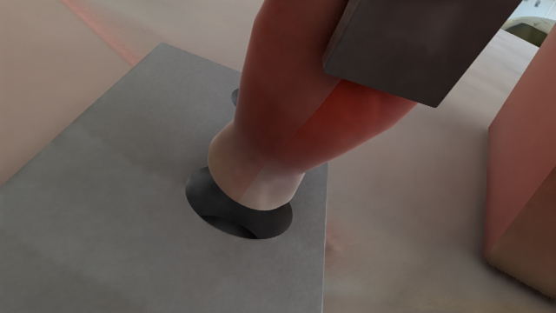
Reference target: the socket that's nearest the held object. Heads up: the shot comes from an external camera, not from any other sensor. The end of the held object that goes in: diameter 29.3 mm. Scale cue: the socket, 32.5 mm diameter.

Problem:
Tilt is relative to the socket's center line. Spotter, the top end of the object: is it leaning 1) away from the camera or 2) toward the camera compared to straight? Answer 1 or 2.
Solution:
2

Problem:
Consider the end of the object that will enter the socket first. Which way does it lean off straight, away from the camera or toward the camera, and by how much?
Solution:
Away from the camera, 8°

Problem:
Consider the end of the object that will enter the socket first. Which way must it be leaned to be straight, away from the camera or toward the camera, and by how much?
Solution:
Toward the camera, 8°

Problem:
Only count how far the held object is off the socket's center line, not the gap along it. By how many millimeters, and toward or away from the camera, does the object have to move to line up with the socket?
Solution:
3.1 mm toward the camera.

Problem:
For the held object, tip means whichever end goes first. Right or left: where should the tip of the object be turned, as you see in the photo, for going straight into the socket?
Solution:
right
